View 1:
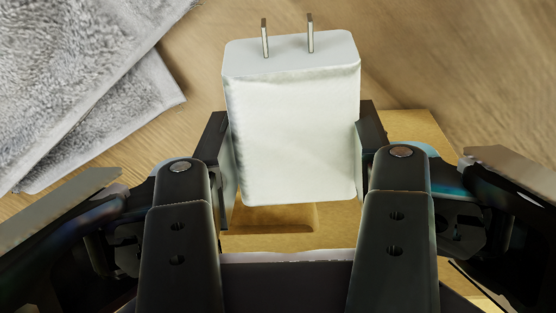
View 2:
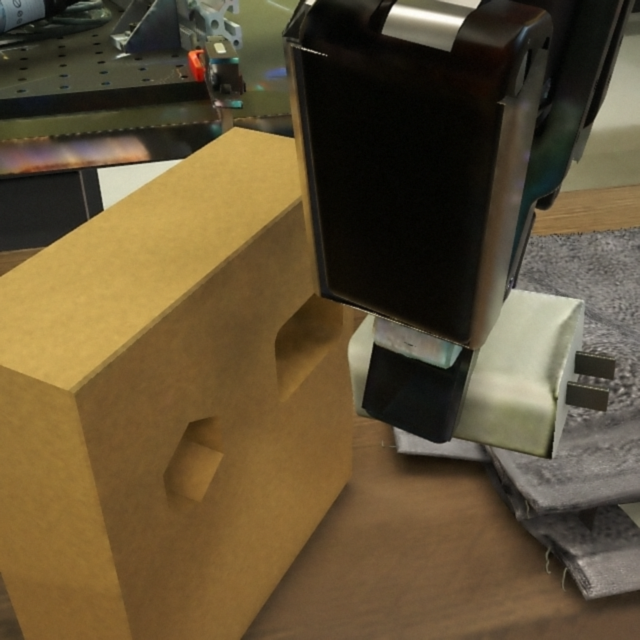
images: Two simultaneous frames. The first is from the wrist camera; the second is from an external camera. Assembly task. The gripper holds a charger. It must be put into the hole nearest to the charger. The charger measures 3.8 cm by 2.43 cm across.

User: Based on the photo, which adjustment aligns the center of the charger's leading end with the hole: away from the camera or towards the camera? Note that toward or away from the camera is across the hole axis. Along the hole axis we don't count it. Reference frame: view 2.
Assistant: away

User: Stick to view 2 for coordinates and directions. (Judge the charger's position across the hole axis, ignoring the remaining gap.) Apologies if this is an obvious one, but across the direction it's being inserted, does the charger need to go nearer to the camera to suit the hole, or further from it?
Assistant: further

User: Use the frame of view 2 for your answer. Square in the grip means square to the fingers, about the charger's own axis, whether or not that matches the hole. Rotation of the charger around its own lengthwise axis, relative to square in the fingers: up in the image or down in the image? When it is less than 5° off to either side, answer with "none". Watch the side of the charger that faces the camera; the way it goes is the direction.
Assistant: none

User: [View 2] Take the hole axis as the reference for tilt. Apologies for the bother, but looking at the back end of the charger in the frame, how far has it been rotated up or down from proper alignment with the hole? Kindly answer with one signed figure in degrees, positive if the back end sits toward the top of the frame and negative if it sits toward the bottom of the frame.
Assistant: +5.9°

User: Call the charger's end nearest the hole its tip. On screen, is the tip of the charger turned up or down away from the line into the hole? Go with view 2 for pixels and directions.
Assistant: down

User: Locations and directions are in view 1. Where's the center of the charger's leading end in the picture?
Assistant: (298, 181)

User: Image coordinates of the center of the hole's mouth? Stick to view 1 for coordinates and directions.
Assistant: (267, 211)

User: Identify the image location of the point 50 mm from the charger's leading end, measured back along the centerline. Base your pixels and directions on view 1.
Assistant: (286, 45)

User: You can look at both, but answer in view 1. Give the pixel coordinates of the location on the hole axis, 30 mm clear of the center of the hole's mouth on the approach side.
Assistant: (263, 147)

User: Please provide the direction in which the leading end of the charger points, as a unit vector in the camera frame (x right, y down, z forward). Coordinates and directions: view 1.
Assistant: [0.09, 0.78, 0.62]

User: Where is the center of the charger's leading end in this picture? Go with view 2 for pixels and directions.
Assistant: (374, 342)

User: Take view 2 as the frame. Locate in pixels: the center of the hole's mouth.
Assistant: (311, 334)

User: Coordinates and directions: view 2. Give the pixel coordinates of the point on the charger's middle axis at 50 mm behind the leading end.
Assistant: (577, 378)

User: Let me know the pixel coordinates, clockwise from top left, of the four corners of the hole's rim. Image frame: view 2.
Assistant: (343, 263), (342, 335), (278, 411), (274, 334)

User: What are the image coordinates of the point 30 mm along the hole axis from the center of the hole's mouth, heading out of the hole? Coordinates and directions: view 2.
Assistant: (409, 364)

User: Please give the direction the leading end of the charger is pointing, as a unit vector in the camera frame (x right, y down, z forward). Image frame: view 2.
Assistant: [-0.91, -0.16, 0.39]

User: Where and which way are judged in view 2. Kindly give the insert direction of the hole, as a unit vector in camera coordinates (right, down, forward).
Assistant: [-0.88, -0.26, 0.39]

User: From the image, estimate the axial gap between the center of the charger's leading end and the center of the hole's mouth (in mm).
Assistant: 25 mm

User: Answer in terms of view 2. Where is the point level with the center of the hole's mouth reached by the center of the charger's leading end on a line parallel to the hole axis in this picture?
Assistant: (289, 317)

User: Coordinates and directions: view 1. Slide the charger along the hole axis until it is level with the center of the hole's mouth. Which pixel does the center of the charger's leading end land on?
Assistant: (298, 233)
